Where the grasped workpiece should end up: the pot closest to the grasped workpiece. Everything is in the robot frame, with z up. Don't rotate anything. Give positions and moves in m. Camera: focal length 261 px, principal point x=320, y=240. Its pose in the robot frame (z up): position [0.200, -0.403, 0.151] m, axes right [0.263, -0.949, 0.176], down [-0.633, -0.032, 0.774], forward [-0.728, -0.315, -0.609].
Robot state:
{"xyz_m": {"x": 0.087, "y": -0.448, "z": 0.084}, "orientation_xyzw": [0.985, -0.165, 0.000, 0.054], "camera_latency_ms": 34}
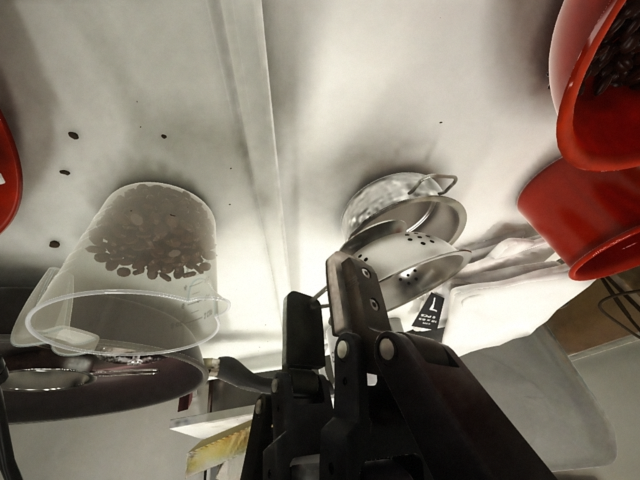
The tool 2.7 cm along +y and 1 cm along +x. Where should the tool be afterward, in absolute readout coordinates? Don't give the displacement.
{"x": 0.097, "y": -0.421, "z": 0.084}
